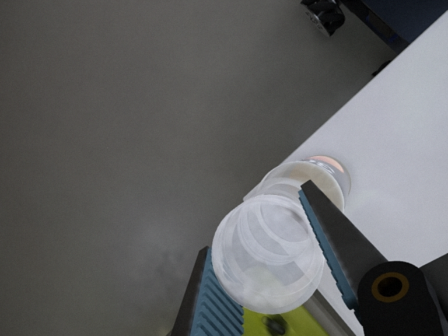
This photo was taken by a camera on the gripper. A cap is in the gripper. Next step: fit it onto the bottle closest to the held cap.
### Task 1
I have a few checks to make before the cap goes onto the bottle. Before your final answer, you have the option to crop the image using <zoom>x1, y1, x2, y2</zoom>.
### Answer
<zoom>160, 120, 350, 310</zoom>
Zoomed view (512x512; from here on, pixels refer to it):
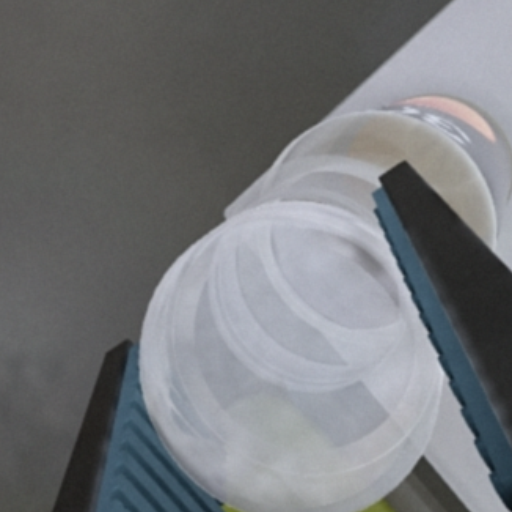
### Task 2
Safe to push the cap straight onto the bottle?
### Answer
Not yet. Tilt the cap's tail end 8° to the left and 7° toward the bottom of the picture, pivoting on its leading end. Move the cap 0.0023 m to the left and 0.0045 m toward the top of the picture. Then slide it straight on.
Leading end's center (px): (300, 338)
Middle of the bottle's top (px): (303, 290)
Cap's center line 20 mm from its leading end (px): (280, 371)
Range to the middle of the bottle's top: 13.7 cm
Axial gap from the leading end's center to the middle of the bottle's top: 0.0100 m
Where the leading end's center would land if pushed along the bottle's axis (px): (317, 319)
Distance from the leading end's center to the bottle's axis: 0.0051 m
